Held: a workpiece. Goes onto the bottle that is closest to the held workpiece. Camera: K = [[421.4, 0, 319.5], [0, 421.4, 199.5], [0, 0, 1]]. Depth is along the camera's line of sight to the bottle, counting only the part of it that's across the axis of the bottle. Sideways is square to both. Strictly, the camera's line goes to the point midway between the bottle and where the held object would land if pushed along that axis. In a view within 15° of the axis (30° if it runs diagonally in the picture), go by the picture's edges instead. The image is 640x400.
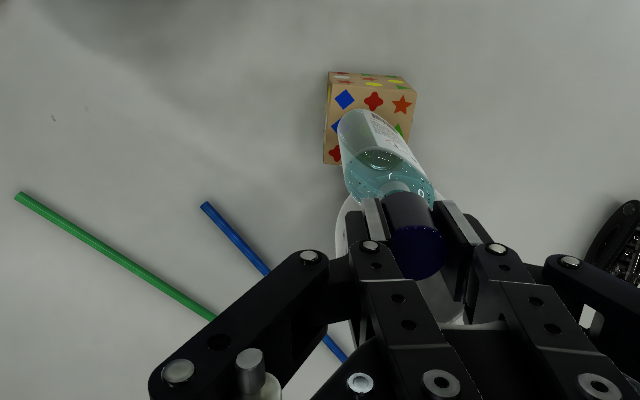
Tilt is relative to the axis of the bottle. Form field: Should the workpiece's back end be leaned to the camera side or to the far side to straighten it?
The back end should be leaned 3.9° to the camera side.

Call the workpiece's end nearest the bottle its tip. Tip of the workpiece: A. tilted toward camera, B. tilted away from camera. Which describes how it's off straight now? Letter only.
A

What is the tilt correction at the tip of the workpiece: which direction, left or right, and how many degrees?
Left, 2.3°

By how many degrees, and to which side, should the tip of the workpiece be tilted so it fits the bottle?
2.3° to the left
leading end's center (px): [401, 216]
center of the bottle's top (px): [393, 196]
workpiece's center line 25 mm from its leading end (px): [413, 253]
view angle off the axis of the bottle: 26.2°
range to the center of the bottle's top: 19.4 cm
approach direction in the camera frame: [-0.01, -0.42, 0.91]
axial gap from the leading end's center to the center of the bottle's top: 21.5 mm
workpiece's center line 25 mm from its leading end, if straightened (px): [414, 248]
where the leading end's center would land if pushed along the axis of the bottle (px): [392, 195]
